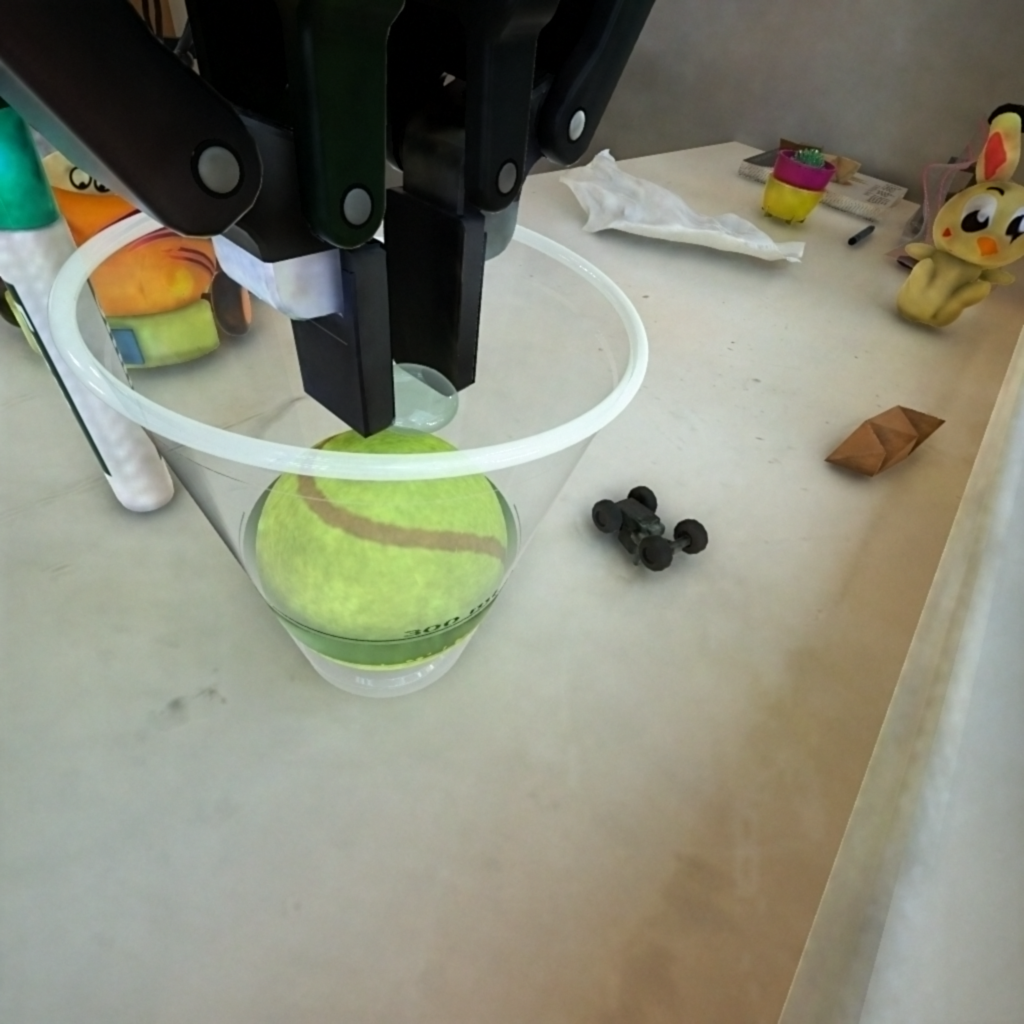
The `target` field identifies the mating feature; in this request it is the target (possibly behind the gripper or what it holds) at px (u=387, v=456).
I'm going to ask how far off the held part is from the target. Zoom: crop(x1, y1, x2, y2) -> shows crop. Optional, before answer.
crop(310, 360, 510, 560)
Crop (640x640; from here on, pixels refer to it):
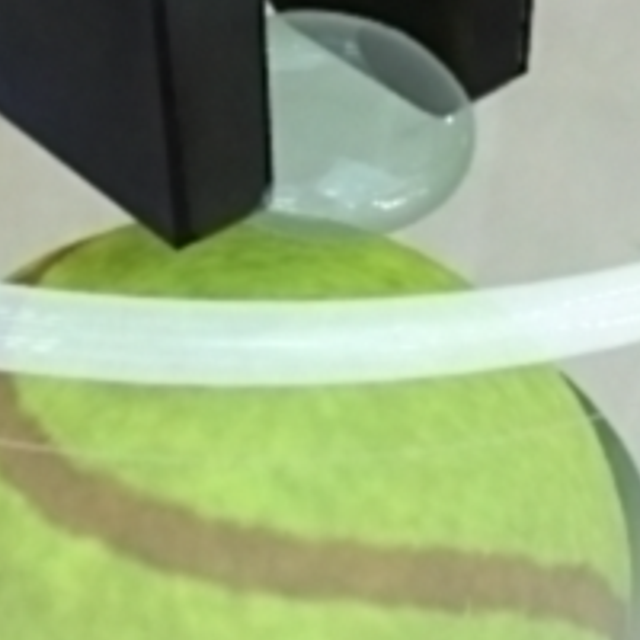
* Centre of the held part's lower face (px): (320, 158)
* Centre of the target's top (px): (246, 307)
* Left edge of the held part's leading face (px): (170, 149)
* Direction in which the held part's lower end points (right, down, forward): [-0.17, 0.64, 0.75]
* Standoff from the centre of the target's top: 11 mm
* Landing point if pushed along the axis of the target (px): (317, 277)
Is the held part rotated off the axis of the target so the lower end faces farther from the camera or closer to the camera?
Farther
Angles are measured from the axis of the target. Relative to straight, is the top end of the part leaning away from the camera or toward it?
It leans 3 degrees toward the camera.
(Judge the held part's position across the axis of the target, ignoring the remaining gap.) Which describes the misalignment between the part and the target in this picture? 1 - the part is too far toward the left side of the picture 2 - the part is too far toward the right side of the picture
2
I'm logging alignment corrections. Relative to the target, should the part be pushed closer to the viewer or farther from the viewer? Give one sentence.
It should be pushed closer to the viewer.
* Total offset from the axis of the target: 6 mm
